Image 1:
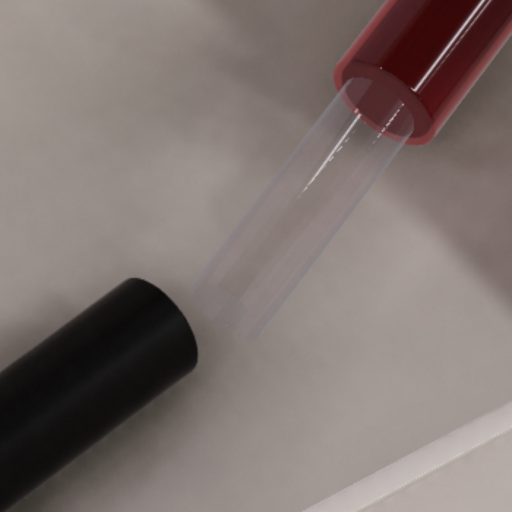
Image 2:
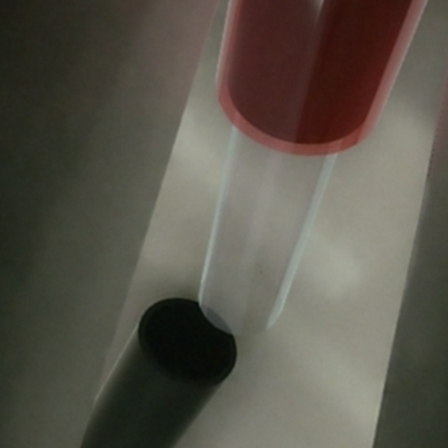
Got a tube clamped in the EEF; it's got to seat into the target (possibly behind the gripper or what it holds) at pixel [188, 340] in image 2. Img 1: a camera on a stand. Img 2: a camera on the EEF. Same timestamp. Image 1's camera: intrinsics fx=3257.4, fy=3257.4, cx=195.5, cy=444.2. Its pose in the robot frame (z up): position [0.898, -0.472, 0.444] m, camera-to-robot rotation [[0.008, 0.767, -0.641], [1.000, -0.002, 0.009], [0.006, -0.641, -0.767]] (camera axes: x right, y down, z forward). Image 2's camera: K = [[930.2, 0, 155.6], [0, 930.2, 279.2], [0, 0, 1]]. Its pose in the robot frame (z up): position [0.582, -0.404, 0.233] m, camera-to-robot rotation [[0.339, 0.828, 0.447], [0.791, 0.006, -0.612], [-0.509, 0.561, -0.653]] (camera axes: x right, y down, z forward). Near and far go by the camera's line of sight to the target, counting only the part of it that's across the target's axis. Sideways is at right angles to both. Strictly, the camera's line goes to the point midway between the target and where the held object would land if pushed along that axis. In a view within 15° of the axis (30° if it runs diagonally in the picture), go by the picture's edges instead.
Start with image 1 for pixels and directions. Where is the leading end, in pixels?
[225, 311]

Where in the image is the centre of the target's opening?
[158, 325]

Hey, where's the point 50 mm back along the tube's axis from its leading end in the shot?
[450, 15]

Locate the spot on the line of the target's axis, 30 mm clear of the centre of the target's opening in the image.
[333, 195]

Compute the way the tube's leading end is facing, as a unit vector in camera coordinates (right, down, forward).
[-0.56, 0.75, -0.35]

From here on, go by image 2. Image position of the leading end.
[240, 299]

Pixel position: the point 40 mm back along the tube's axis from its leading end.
[310, 54]

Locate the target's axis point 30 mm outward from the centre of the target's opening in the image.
[291, 183]

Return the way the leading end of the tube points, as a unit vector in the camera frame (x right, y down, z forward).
[-0.07, 0.53, 0.84]

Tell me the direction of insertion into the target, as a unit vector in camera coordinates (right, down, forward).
[-0.32, 0.58, 0.75]

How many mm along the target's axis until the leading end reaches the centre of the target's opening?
8.9 mm

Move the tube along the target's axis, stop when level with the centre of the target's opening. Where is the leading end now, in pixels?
[213, 338]

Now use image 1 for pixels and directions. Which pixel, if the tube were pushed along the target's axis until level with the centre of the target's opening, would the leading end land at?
[172, 350]

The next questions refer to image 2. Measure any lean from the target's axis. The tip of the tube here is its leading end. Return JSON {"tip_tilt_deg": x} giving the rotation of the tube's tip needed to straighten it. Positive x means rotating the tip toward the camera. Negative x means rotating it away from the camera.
{"tip_tilt_deg": 12}

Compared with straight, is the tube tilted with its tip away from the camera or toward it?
It's tilted with its tip away from the camera.

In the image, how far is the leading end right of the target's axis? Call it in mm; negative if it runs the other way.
2.4

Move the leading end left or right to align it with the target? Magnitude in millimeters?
left, 2.4 mm

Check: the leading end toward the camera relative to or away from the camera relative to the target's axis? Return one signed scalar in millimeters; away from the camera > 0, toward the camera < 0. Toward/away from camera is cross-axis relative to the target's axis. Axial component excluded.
2.5

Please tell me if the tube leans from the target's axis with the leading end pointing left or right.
right

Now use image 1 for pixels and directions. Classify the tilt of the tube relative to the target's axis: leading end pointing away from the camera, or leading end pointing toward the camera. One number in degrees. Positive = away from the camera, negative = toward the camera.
6

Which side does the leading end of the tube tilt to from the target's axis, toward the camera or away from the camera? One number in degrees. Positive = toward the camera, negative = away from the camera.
-6
